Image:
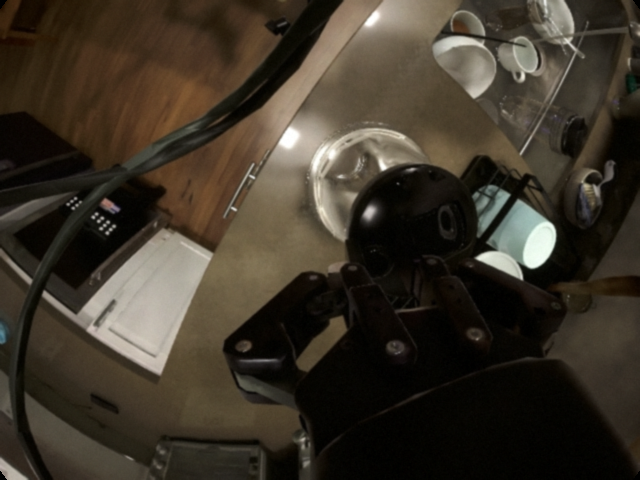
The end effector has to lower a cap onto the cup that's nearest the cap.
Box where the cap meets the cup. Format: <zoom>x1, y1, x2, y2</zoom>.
<zoom>260, 100, 510, 350</zoom>
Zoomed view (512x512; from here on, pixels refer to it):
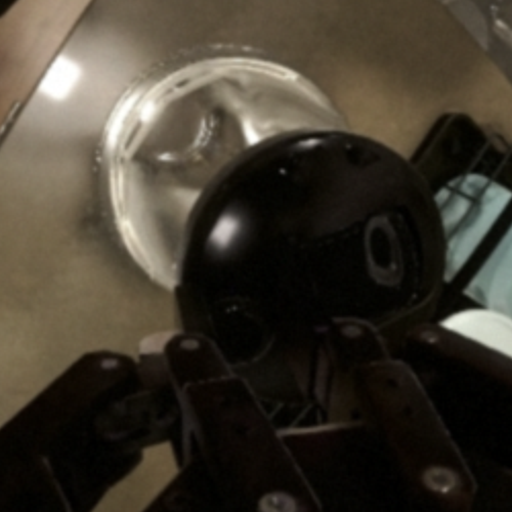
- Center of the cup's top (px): (250, 198)
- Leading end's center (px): (313, 268)
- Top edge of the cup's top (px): (258, 68)
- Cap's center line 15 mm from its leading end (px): (329, 282)
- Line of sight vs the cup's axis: 22°
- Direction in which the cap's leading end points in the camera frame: [-0.04, -0.35, 0.94]
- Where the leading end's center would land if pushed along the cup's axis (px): (303, 257)

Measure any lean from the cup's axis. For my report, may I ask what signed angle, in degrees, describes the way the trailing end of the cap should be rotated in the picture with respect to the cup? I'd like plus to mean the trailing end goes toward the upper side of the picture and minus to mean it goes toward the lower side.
-4°

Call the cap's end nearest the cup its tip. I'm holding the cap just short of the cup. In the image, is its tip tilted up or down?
Down

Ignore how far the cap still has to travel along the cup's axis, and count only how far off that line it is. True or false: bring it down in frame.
False
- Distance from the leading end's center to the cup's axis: 31.1 mm
